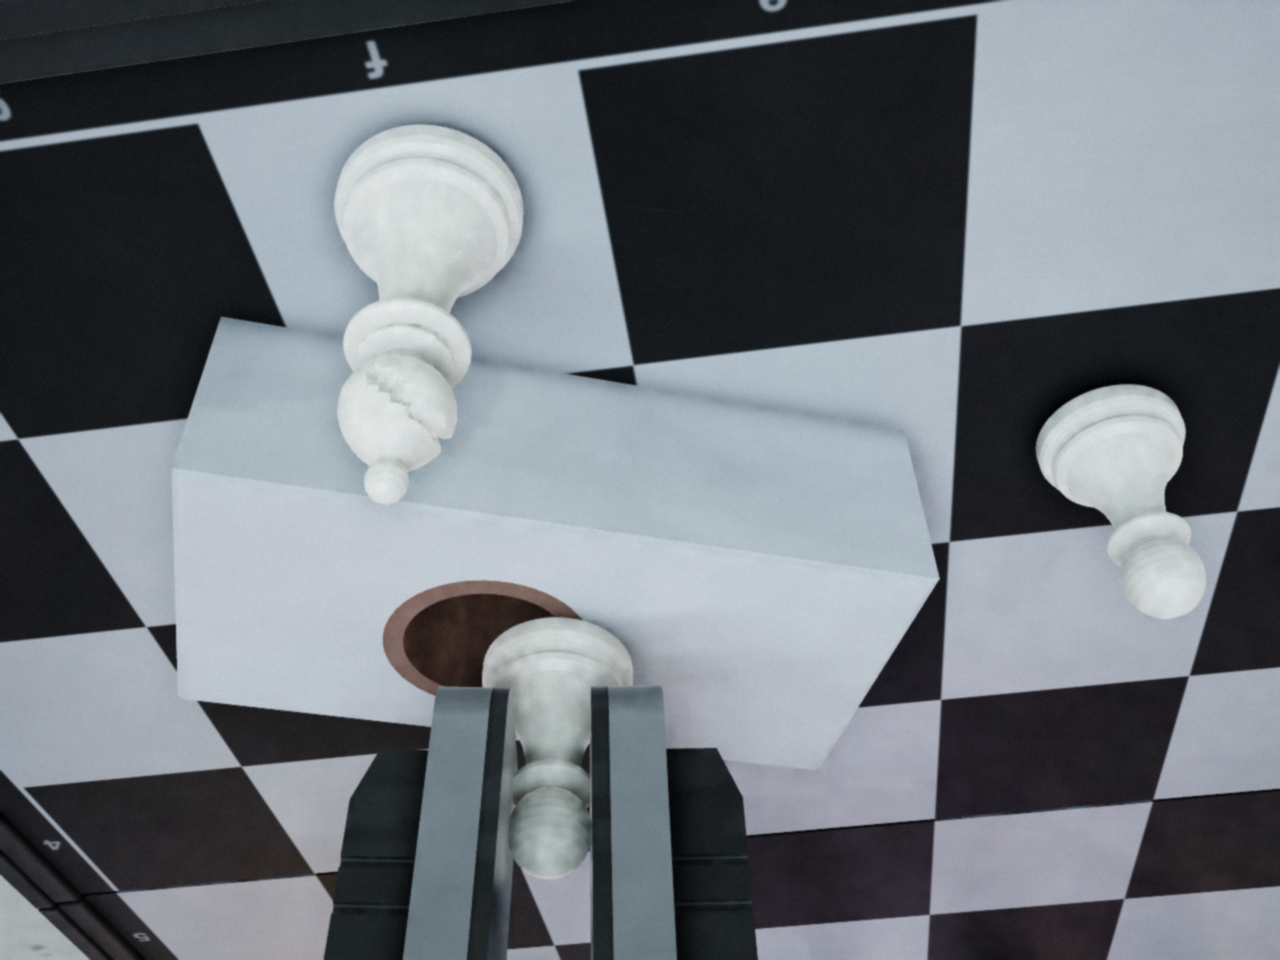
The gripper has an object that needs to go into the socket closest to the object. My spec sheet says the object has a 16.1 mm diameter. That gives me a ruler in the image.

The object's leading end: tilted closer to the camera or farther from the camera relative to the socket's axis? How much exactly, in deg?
6.6° farther
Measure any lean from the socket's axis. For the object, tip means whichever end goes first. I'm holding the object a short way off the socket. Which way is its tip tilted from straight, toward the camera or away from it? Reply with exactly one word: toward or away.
away
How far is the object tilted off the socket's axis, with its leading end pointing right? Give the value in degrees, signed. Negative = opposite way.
1.2
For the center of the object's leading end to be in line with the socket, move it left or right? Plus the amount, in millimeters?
7.7 mm left
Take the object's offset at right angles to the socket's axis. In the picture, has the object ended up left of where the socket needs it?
No
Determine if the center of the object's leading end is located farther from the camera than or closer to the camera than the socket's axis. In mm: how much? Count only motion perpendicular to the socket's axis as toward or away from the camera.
1.8 mm farther
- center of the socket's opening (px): (488, 646)
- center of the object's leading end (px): (558, 665)
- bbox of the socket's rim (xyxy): [403, 594, 571, 694]
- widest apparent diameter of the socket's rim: 169 px
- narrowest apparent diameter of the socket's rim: 101 px
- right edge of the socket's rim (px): (572, 650)
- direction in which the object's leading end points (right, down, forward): [-0.01, -0.63, 0.77]
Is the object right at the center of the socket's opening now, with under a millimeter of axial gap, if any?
yes
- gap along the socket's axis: 0.8 mm
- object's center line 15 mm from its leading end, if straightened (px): (554, 787)
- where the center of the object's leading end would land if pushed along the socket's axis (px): (558, 659)
